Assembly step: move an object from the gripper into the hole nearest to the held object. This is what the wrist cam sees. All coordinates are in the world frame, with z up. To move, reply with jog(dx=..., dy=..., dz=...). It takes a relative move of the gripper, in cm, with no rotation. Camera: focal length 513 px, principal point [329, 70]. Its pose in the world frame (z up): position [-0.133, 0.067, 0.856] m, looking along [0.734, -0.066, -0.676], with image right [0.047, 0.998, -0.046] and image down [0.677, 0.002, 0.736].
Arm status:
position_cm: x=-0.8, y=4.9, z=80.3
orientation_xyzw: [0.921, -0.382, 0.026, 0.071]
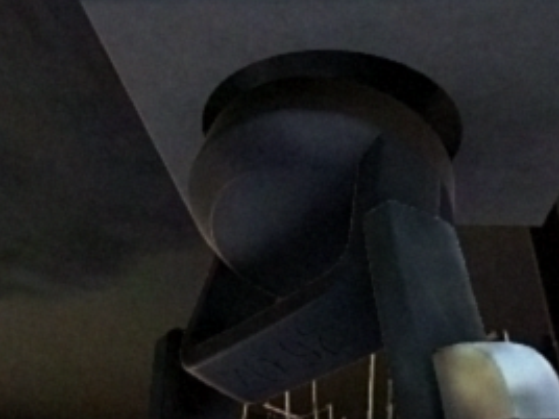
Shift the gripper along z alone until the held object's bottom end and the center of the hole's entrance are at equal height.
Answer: jog(dx=0.0, dy=0.0, dz=-1.0)
